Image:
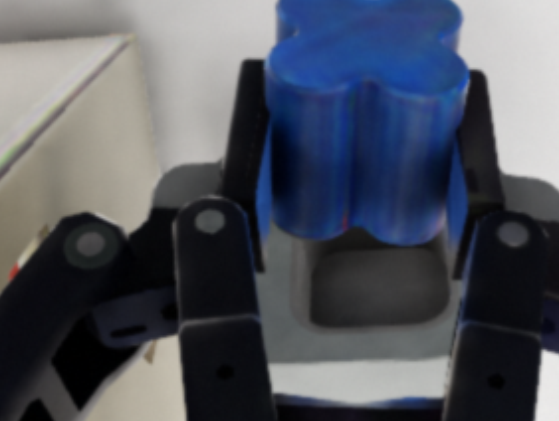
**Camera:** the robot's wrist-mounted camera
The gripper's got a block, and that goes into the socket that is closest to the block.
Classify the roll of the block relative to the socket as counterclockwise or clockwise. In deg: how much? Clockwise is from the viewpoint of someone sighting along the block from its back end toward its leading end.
1° clockwise
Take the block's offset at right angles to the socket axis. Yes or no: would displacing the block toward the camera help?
No
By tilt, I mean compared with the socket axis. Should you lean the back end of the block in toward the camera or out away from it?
toward
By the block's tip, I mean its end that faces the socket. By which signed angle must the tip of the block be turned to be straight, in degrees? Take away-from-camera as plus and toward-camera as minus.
+5°
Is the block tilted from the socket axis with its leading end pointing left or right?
Left
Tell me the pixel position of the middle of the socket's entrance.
(372, 263)
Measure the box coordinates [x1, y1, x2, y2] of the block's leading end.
[265, 125, 446, 249]
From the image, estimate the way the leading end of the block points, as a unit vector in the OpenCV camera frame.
[-0.12, 0.78, 0.61]
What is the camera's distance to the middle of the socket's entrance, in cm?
21.7 cm
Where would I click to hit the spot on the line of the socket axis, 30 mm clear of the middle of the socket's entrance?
(360, 188)
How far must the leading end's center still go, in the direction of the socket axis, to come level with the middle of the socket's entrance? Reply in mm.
34.3 mm
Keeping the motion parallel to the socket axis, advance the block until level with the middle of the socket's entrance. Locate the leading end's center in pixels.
(372, 270)
